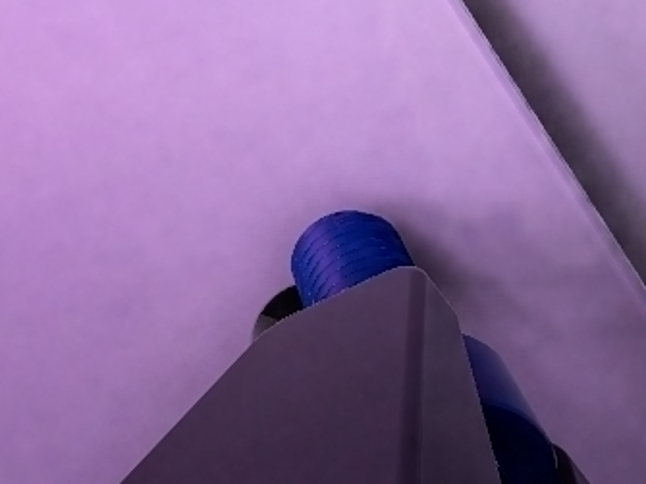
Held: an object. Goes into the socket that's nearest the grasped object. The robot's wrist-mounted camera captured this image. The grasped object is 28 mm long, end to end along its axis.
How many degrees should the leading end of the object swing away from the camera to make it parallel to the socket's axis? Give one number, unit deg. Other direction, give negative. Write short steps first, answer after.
If it were straight, the object would be seen about 23° from end-on
It's seen about 30° from end-on
Its tail end leans 30 - 23 = 7° away from the camera, so its leading end points towards the camera
Answer: +7

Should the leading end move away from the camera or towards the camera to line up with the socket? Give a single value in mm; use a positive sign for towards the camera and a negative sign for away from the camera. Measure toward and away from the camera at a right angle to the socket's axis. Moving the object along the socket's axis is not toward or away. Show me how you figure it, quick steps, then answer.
Leading end at (346, 257), socket at (314, 339)
Gap along the axis ≈ 2.3 mm
Pushed straight in, it lands at (342, 246)
Its miss has a component of 75.9 px towards the camera
Scale that way ≈ 12.45 px/mm
Offset = 75.9 / 12.45 = 6.1 mm
Answer: -6.1

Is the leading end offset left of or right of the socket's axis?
right
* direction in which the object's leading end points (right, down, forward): [-0.25, -0.38, 0.89]
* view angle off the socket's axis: 25 degrees
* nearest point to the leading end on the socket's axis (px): (318, 351)
